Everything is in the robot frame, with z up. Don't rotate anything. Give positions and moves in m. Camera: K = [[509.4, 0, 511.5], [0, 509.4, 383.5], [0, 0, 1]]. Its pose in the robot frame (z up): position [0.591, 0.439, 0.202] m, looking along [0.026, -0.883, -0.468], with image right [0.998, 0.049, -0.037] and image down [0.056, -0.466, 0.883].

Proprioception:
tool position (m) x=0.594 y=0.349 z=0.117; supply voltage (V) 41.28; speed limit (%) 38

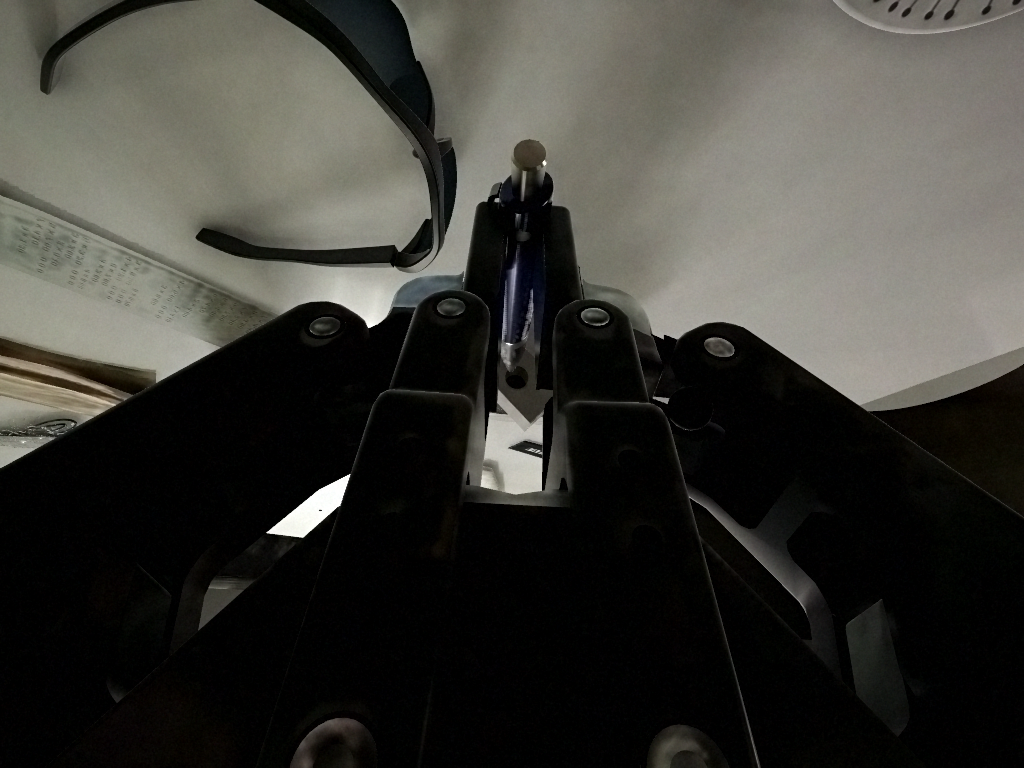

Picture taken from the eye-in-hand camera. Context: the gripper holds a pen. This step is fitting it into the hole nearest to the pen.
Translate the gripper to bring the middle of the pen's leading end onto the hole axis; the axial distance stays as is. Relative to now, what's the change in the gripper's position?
x=0.004 y=0.000 z=0.000
